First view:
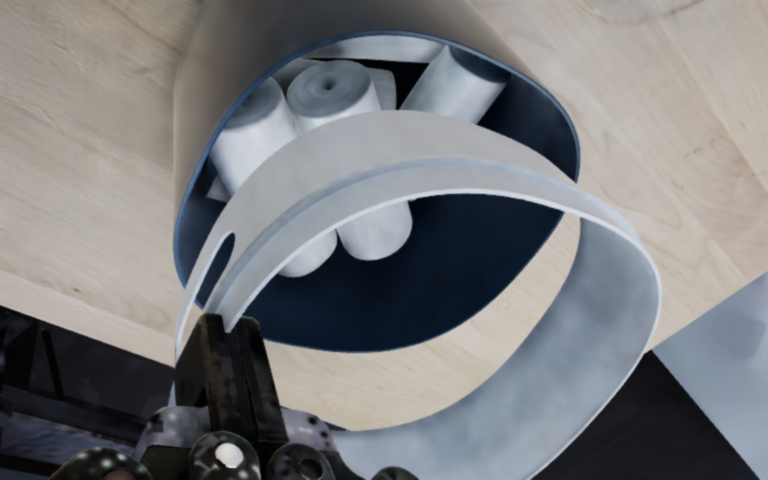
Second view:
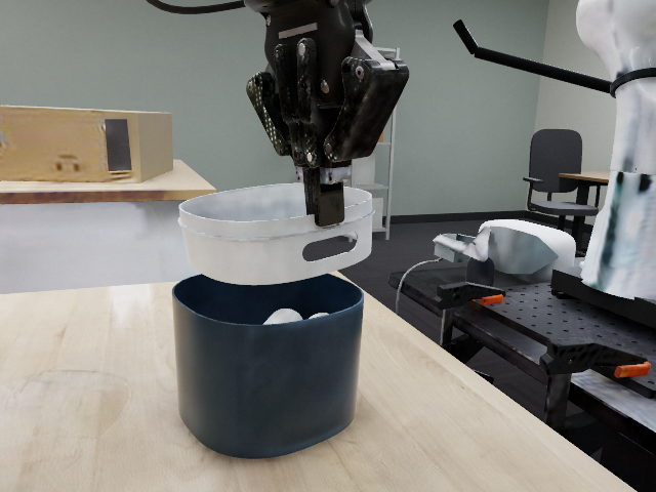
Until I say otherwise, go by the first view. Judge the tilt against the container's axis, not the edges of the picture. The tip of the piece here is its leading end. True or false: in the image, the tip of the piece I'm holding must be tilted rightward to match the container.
True

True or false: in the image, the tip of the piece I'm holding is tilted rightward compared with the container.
False

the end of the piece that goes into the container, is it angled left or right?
left

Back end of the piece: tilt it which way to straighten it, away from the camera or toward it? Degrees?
Away from the camera, 4°

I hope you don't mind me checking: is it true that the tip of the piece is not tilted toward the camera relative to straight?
Yes

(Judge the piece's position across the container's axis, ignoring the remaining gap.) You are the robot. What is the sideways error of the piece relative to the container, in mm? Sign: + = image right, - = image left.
-6.9 mm

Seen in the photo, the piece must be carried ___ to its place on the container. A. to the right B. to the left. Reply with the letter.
A

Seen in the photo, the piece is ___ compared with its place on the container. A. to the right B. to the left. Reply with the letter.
B

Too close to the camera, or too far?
Too far.

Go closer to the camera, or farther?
Closer.
